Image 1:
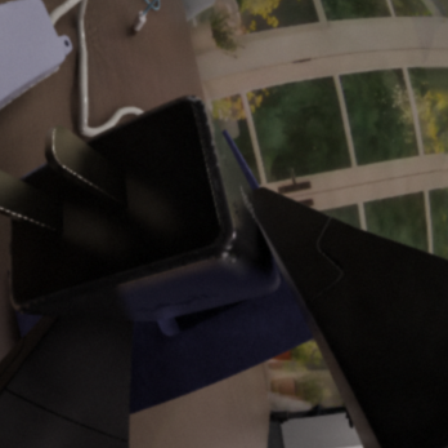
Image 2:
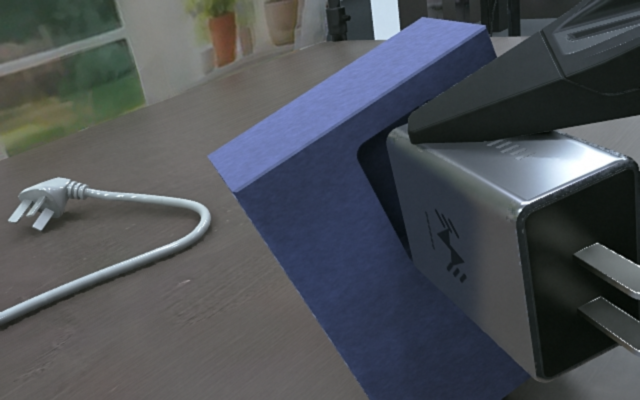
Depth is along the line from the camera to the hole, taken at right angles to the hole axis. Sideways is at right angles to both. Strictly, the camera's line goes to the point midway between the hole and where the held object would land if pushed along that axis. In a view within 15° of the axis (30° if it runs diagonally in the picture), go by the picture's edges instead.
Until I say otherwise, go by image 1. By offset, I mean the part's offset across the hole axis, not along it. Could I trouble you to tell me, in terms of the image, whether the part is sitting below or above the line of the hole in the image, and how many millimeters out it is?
Above, 2.9 mm

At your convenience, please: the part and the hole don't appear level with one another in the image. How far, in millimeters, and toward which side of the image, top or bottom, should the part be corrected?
Toward the bottom, 2.9 mm

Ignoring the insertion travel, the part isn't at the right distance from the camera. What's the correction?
Move it farther from the camera.

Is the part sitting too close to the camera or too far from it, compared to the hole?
Too close

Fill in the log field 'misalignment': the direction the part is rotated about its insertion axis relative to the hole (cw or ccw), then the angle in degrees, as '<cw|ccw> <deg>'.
cw 12

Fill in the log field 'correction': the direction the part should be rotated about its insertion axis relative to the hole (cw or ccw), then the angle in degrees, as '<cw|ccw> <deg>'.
ccw 12

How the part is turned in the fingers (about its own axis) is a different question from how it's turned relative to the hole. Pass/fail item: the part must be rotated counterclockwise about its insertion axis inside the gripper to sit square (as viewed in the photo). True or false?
True

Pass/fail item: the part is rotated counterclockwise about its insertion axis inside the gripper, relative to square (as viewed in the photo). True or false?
False

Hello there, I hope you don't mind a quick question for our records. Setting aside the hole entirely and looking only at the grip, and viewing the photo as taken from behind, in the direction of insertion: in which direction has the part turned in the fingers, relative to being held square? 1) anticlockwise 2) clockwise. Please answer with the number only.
2
